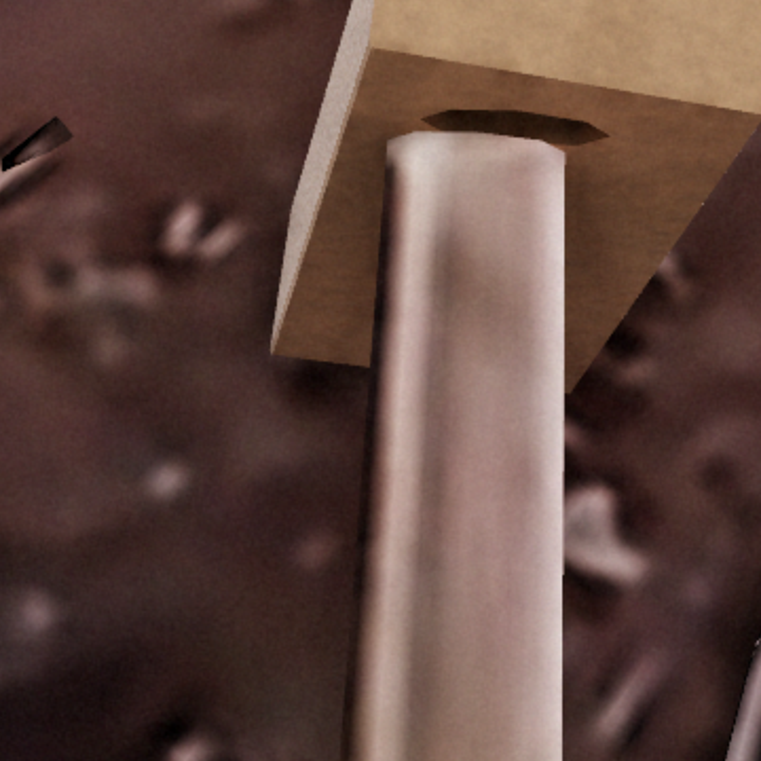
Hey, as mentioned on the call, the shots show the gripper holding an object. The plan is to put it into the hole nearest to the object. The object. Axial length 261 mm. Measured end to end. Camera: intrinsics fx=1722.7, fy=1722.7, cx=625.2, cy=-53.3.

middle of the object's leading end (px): [476, 146]

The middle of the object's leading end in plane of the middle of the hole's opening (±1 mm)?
yes

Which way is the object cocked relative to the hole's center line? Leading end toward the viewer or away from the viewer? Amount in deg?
away, 1.0°
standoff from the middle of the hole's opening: 0.6 mm
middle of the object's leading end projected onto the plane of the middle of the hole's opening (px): [477, 139]

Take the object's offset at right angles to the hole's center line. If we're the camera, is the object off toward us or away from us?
away from us
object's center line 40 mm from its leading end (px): [454, 679]
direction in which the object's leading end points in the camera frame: [-0.02, -0.79, 0.61]
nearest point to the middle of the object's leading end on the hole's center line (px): [515, 134]
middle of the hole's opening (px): [515, 127]
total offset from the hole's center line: 3.6 mm
